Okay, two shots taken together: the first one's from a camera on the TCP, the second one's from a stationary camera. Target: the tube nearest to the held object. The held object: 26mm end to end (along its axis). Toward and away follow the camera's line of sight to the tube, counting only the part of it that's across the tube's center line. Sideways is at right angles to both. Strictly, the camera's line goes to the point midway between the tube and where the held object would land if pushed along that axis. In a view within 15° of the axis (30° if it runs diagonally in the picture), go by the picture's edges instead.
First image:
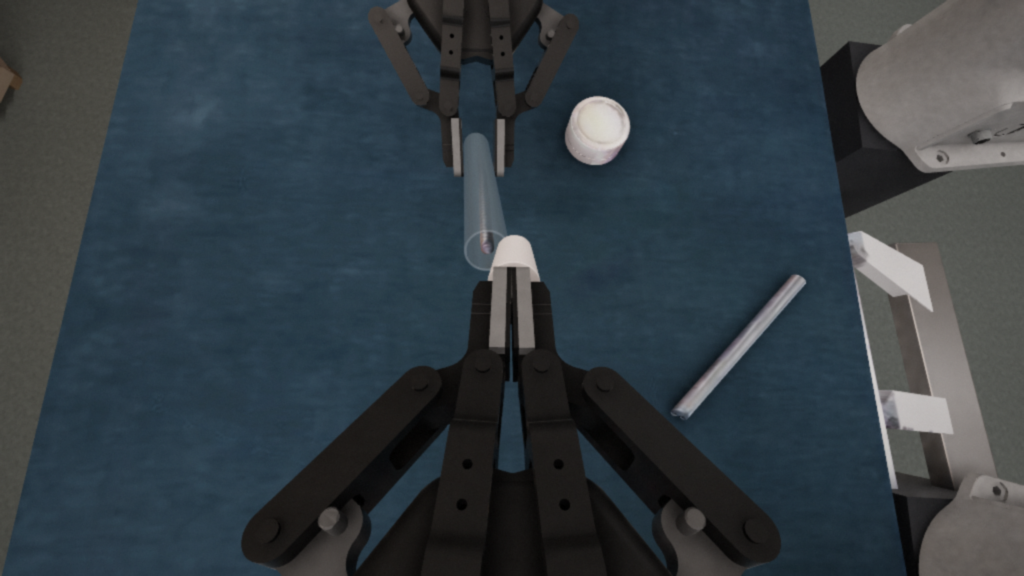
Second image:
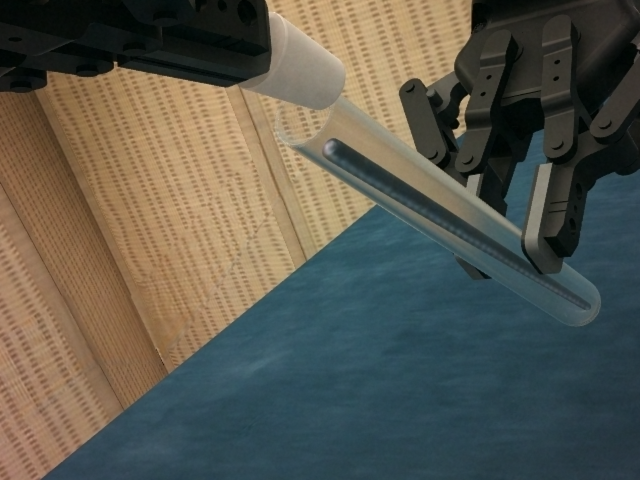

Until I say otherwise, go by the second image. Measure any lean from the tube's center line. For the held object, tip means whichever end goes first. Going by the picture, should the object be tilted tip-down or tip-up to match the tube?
tip-down
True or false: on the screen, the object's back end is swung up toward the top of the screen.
False
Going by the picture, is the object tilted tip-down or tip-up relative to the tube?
tip-up
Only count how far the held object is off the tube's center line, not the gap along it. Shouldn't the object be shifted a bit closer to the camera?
No
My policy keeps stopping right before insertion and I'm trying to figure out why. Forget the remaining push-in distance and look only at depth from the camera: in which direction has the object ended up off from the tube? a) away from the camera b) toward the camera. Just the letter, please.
b
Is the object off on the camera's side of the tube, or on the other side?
the camera's side
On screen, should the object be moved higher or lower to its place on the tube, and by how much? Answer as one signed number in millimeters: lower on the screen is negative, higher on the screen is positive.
-10.0 mm
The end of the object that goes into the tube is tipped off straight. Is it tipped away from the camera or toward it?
toward
